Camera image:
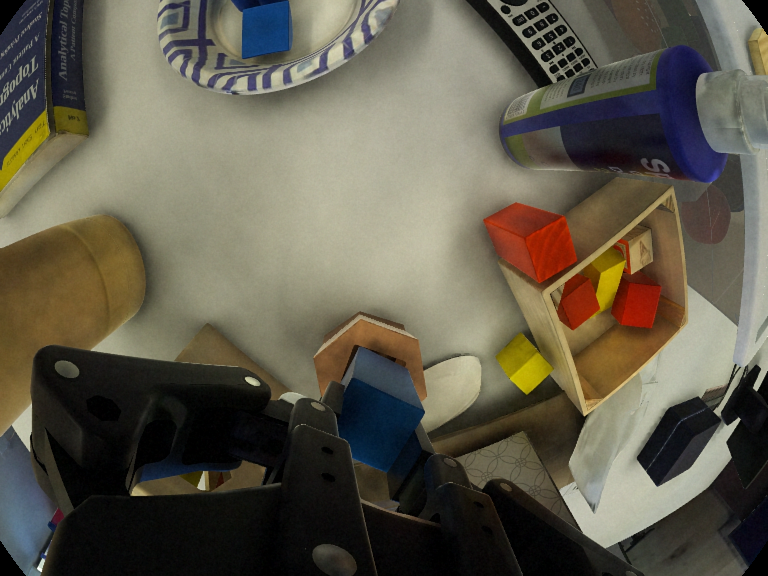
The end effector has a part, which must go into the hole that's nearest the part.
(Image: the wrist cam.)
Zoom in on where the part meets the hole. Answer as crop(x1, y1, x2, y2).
crop(310, 320, 430, 440)
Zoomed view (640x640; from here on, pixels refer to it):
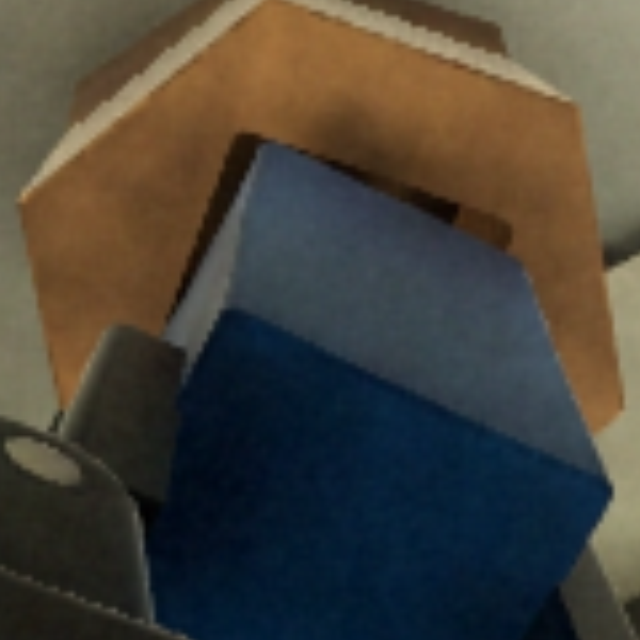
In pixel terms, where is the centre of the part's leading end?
(331, 325)
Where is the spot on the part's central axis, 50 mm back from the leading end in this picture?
(328, 518)
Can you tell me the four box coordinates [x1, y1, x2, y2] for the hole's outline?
[136, 124, 519, 492]
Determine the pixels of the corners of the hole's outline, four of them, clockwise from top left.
(238, 124), (519, 223), (413, 492), (136, 400)
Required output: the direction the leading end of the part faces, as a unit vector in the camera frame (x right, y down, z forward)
[-0.03, 0.00, 1.00]
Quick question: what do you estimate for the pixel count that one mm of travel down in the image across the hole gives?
9.3
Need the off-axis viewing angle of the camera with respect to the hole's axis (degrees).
15°
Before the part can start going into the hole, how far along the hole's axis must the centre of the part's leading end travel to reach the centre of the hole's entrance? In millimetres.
Hard to tell when looking along the axis: about 0 to 16 mm. A look from the side would settle it.
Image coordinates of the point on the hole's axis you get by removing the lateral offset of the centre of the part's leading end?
(328, 321)
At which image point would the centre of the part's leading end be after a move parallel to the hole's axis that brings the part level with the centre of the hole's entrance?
(330, 318)
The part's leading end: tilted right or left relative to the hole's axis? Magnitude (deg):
right, 3°
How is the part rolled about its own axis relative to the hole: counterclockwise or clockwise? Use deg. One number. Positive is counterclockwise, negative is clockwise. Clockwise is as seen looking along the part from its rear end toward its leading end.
-7
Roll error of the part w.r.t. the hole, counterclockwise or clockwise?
clockwise
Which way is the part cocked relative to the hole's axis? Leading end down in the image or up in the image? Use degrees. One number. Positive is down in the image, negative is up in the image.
-2
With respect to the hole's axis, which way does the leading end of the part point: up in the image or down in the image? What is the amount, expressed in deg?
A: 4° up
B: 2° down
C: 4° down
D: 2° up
D
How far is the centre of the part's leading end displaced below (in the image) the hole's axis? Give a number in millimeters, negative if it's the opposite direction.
0.4
